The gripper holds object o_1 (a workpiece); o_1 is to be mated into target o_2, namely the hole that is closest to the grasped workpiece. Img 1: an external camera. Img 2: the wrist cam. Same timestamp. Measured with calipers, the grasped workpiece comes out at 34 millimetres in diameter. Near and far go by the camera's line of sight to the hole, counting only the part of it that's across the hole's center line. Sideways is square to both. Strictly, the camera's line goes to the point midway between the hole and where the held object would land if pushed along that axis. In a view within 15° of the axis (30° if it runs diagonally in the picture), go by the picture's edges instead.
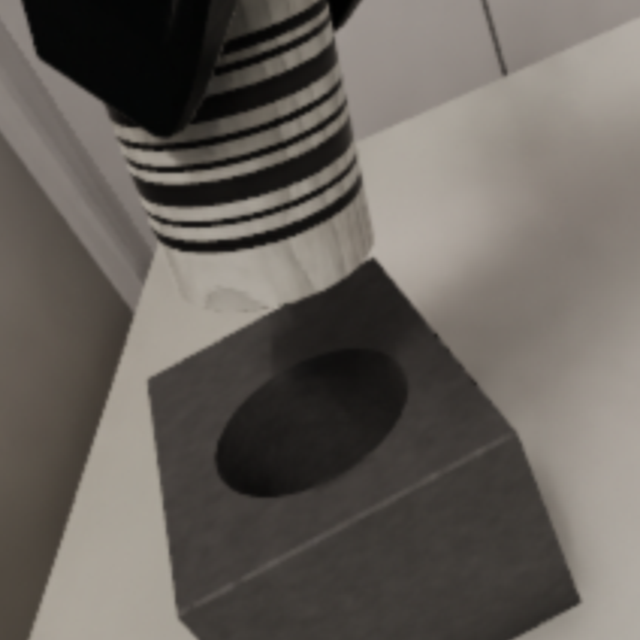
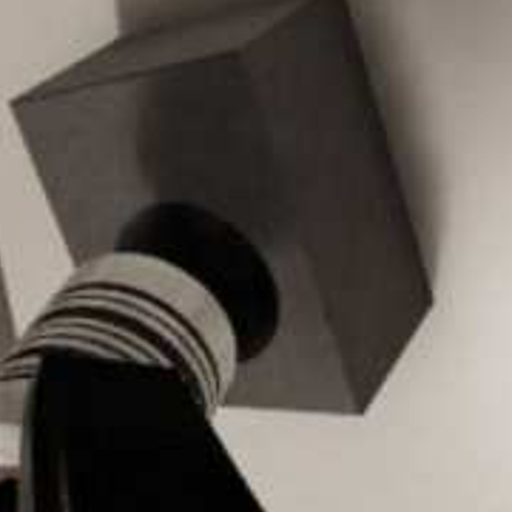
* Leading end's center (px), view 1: [273, 257]
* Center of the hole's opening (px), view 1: [309, 417]
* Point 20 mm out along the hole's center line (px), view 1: [258, 330]
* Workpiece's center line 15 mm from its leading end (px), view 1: [248, 169]
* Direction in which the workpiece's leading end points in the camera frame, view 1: [0.19, 0.75, 0.63]
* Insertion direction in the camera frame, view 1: [0.38, 0.70, 0.61]
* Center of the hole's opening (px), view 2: [192, 286]
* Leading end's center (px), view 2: [143, 335]
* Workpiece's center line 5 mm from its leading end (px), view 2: [134, 351]
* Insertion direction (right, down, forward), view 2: [0.58, -0.43, 0.69]
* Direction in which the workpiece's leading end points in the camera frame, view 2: [0.41, -0.45, 0.79]
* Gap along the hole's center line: 28 mm
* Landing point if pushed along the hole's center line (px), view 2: [217, 261]
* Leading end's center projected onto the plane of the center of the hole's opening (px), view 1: [340, 381]
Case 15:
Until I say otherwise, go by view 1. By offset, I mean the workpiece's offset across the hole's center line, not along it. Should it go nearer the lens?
Yes
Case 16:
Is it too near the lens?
No
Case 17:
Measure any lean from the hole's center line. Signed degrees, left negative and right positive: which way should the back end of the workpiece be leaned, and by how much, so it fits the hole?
-11°
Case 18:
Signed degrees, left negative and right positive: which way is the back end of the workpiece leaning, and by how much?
+11°
